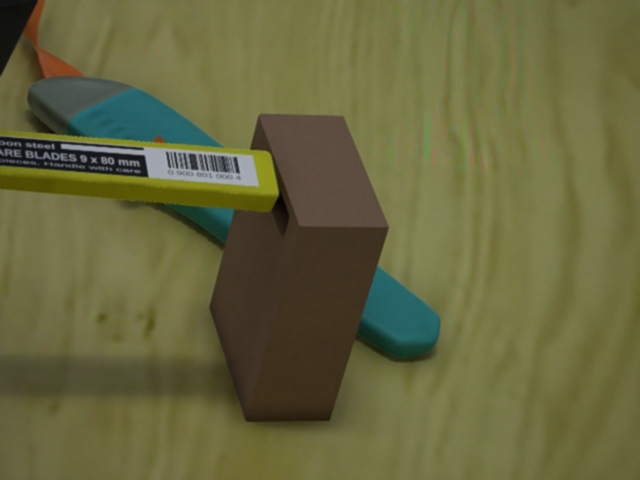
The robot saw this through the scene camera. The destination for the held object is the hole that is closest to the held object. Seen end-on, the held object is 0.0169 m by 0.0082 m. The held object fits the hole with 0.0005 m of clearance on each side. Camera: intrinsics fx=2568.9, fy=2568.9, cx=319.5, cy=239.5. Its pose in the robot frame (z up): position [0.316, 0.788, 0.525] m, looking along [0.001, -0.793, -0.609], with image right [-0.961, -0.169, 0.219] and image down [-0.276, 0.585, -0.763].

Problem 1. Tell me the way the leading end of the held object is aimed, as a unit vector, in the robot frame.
[-0.91, -0.40, -0.07]

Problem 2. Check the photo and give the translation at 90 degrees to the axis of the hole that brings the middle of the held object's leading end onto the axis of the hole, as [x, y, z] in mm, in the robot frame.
[-1.1, 2.4, -7.5]

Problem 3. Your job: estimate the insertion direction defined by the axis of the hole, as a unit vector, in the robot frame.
[-0.91, -0.41, 0.00]

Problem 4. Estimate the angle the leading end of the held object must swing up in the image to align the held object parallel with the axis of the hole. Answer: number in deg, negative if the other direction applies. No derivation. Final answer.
3

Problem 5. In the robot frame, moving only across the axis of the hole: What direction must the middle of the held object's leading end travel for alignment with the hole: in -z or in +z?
-z

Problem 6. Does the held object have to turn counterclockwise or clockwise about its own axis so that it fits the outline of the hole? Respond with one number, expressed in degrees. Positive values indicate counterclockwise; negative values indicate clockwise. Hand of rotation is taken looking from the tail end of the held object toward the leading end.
11

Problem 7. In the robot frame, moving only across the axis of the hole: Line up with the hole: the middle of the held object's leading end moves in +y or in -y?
+y

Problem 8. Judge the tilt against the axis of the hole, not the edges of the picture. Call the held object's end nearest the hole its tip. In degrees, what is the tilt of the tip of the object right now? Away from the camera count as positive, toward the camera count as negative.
+2°

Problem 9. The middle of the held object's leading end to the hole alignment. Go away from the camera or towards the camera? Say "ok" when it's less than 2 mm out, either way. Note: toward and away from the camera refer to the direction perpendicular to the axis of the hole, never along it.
away

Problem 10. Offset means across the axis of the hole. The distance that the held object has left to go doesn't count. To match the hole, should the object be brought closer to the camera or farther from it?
Farther
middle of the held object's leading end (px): [271, 181]
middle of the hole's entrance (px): [278, 208]
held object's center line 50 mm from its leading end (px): [100, 167]
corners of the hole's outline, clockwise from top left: [274, 175], [289, 216], [282, 241], [268, 200]
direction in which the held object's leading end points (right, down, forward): [0.93, 0.07, 0.36]
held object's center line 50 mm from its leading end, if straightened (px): [98, 178]
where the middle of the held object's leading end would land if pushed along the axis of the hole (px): [282, 182]
